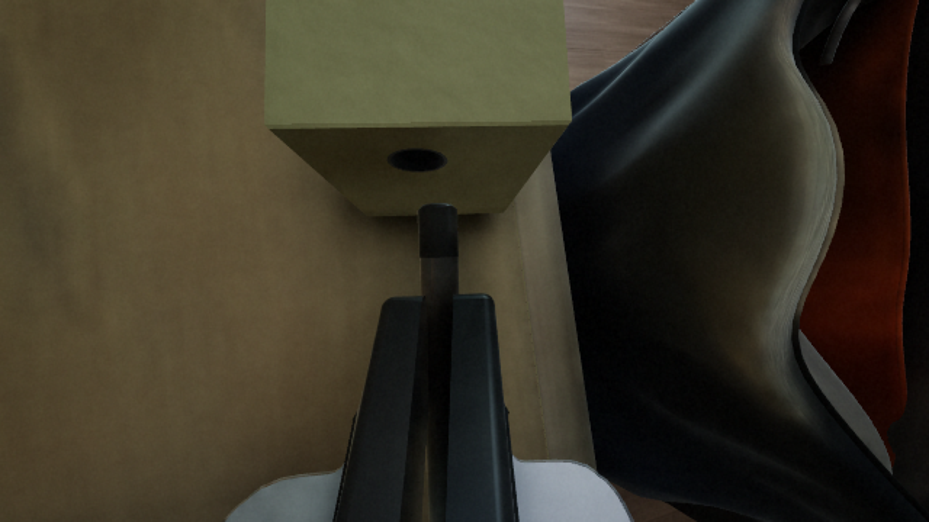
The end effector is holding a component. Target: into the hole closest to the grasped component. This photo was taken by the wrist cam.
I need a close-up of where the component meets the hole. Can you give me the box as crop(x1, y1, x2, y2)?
crop(300, 140, 560, 400)
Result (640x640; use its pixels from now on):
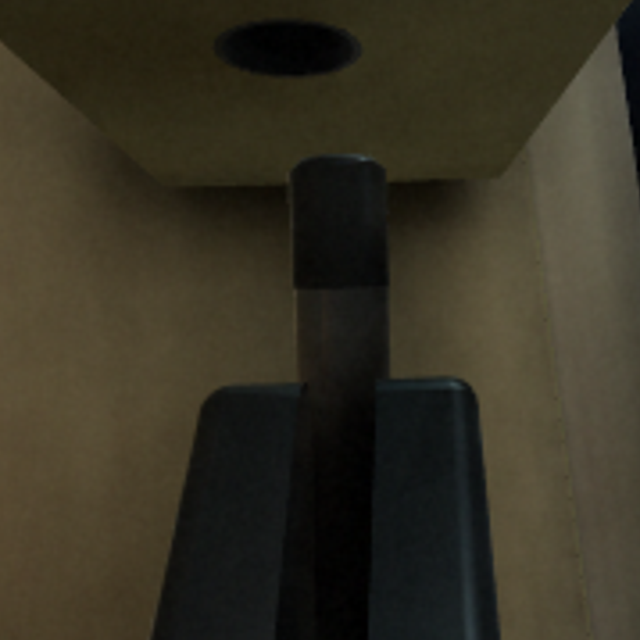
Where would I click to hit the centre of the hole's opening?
(288, 51)
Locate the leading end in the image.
(337, 158)
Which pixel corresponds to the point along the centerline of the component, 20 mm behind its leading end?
(344, 403)
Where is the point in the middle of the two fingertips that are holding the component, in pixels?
(346, 477)
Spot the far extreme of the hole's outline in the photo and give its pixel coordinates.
(291, 75)
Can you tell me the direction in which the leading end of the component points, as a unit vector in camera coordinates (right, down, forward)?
[-0.03, -1.00, -0.05]
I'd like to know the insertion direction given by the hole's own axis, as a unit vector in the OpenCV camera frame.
[-0.04, -1.00, 0.08]
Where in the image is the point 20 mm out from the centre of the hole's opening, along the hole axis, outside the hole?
(295, 295)
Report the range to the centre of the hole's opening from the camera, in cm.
6.7 cm
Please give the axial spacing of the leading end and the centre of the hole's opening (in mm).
9.0
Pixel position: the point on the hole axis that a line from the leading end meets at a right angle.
(291, 159)
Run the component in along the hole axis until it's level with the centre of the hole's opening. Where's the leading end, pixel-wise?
(333, 51)
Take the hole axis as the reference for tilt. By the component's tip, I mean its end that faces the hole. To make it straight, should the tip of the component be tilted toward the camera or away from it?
The tip should be tilted 7.9° away from the camera.
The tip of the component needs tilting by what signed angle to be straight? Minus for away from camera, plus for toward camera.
-7.9°
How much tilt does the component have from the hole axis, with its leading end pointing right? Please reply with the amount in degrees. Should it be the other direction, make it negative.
-0.1
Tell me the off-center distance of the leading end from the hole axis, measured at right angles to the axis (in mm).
3.6
